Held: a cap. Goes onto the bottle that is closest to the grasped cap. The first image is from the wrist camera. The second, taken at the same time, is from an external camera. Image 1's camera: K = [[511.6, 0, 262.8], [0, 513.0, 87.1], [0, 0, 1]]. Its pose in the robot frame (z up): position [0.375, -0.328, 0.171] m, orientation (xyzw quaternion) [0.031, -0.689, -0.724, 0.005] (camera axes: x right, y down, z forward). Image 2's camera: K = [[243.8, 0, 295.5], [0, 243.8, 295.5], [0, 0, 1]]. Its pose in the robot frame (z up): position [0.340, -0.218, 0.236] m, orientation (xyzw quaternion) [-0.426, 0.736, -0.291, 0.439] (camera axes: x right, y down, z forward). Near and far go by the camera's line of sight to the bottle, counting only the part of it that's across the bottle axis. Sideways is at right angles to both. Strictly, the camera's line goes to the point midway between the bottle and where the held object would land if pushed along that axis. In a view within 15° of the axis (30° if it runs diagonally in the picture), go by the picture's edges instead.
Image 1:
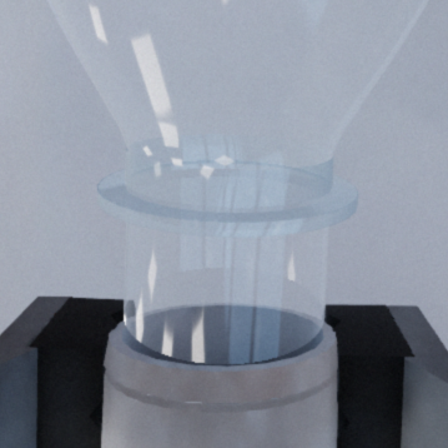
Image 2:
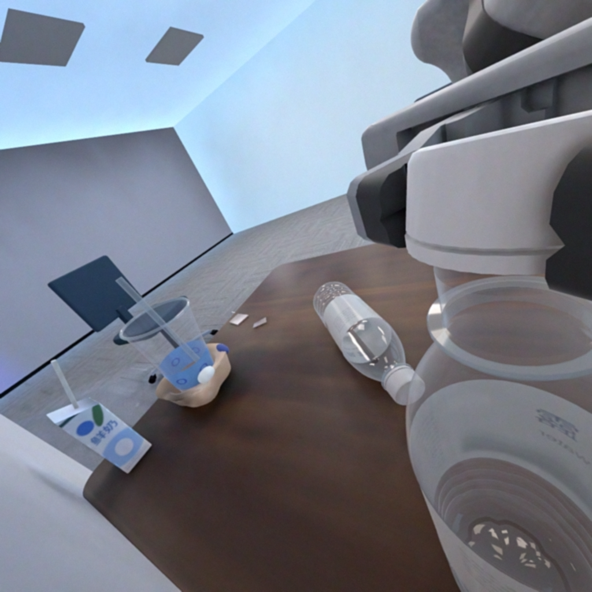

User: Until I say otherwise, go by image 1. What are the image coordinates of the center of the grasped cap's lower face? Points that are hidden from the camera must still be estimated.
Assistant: (224, 329)
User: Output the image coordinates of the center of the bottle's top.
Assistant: (229, 198)
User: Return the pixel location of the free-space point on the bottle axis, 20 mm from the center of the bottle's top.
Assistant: (224, 347)
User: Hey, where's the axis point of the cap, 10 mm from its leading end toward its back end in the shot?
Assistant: (221, 409)
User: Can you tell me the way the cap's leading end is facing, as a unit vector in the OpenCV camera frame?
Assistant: [0.02, -0.98, 0.17]
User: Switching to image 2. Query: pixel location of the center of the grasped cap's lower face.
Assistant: (495, 242)
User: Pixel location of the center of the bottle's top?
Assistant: (509, 313)
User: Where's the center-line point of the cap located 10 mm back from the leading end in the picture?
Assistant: (505, 185)
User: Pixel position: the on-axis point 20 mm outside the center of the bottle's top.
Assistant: (508, 231)
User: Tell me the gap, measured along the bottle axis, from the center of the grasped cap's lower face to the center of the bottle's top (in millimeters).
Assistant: 19.1
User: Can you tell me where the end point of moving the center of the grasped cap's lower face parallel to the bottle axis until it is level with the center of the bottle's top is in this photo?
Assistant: (498, 318)
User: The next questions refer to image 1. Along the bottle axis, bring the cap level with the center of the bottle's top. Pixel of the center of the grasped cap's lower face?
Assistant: (229, 192)
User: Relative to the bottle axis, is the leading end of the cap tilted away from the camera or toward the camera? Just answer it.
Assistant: away
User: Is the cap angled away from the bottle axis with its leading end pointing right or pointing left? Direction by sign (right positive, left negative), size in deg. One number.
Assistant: 0
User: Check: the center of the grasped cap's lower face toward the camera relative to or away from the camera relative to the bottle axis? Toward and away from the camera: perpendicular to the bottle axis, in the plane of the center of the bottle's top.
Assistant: away
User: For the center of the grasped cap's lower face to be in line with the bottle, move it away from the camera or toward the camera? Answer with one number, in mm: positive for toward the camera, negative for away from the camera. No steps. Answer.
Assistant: 2.7
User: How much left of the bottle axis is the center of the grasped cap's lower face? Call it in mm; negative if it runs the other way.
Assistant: 0.1
